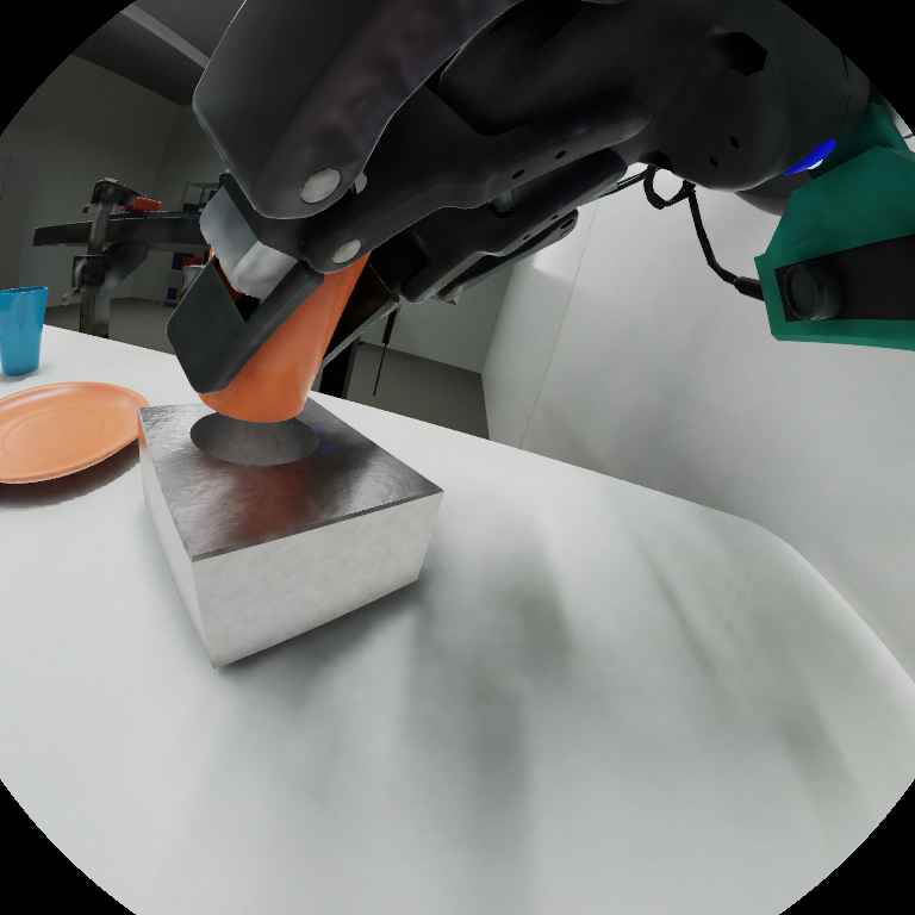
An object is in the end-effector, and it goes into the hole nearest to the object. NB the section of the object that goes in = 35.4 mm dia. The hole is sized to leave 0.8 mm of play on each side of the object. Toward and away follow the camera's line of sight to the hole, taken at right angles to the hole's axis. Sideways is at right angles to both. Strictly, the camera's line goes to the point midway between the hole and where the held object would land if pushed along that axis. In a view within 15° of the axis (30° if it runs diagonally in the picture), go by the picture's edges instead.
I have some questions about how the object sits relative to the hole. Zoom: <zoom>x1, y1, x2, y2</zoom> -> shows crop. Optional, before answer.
<zoom>130, 280, 350, 500</zoom>
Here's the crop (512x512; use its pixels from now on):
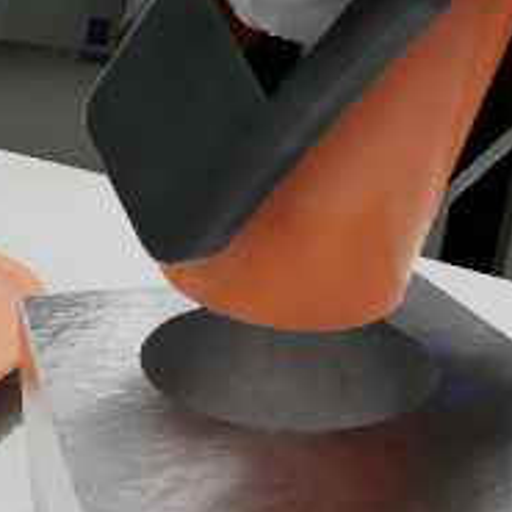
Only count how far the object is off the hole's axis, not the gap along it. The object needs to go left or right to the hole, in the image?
Right
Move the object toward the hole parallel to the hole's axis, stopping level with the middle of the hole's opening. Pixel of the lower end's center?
(273, 344)
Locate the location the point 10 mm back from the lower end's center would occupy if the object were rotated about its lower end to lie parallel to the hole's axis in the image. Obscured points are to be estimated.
(289, 190)
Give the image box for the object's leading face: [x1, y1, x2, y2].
[154, 225, 401, 334]
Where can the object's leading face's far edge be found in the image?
(286, 229)
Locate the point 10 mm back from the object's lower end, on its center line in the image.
(295, 193)
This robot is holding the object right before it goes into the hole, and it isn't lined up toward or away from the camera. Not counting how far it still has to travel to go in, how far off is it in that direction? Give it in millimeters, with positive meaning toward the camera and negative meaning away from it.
-2.9 mm
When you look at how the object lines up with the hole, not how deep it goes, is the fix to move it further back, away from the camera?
No
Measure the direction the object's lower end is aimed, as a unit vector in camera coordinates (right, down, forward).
[-0.37, 0.85, 0.37]
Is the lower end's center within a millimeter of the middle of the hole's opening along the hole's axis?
no
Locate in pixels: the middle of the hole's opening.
(290, 355)
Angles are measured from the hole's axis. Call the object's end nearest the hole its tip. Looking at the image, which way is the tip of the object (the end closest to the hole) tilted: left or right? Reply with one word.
left
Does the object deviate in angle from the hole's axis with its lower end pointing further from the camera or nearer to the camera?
further
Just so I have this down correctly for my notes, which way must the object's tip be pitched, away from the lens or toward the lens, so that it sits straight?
Toward
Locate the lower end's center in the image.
(279, 273)
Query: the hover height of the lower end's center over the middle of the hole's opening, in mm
9.0
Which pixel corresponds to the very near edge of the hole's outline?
(287, 430)
